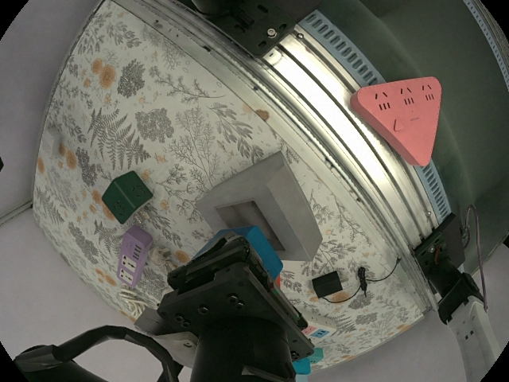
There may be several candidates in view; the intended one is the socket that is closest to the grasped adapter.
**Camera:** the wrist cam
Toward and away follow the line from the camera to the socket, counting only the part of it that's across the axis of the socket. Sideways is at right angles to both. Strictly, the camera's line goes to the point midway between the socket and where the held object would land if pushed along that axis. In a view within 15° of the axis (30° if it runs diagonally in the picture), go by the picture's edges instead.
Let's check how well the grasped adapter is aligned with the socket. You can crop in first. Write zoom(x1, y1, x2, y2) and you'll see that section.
zoom(190, 170, 320, 300)
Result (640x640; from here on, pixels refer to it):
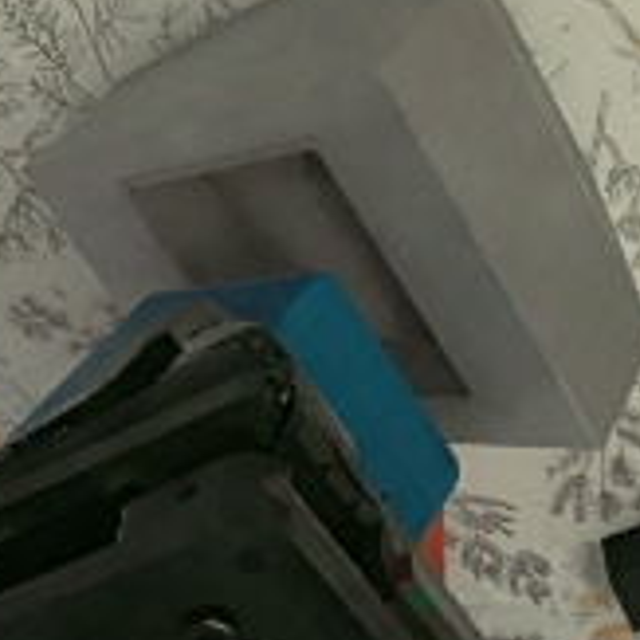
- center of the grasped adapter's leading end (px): (307, 375)
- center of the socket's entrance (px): (292, 290)
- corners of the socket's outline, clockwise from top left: (128, 189), (316, 147), (474, 398), (275, 392)
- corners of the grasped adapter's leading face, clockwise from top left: (162, 287), (334, 266), (466, 465), (287, 455)
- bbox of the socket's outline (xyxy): [128, 147, 474, 398]
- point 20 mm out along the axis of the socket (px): (238, 354)
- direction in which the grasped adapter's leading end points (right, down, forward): [0.53, -0.53, 0.67]
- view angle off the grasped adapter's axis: 60°
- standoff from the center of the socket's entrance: 6.1 mm
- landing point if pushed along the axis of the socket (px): (322, 356)
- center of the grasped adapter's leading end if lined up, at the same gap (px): (276, 309)

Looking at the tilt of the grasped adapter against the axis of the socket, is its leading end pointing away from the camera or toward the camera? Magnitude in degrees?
1° away

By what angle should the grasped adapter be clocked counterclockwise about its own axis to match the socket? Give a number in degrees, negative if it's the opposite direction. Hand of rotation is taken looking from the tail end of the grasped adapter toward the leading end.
-1

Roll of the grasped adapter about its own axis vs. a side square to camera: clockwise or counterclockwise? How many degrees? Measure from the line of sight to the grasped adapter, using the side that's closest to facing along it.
31° clockwise

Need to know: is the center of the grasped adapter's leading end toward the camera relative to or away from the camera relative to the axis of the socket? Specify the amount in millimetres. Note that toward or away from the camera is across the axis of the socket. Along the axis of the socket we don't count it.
14.3 mm away

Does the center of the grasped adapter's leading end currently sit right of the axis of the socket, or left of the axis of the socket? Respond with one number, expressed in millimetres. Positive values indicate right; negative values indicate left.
14.1
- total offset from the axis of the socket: 20.1 mm
